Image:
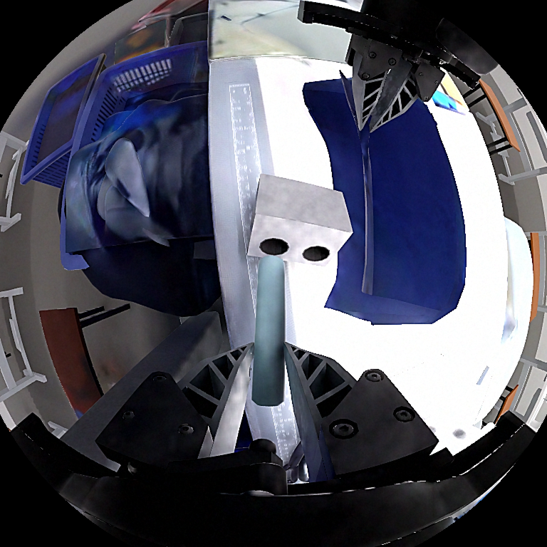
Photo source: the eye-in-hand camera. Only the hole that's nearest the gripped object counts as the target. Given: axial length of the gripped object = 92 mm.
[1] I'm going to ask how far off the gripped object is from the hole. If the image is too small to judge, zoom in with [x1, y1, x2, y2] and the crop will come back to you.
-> [180, 180, 330, 330]
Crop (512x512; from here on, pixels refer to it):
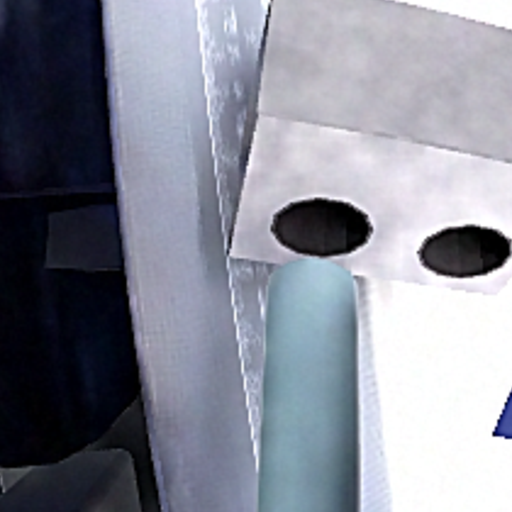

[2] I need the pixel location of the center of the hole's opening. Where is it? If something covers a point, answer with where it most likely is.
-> (321, 229)

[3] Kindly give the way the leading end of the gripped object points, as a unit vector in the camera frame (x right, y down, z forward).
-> [0.02, -0.87, 0.50]

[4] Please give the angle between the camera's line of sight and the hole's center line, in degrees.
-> 54°

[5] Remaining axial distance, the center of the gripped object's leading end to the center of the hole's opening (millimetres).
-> 12.2 mm

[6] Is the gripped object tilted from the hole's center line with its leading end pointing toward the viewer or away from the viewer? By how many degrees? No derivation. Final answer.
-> 0°

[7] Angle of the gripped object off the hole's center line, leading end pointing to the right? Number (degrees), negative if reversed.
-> -1

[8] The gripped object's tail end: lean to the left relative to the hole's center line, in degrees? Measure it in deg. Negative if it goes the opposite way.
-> -1

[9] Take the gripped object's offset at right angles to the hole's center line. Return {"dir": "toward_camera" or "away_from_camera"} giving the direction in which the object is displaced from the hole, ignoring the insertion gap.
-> {"dir": "toward_camera"}

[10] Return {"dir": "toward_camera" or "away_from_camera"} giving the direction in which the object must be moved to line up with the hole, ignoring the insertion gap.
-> {"dir": "away_from_camera"}

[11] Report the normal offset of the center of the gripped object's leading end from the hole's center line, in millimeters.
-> 2.2 mm
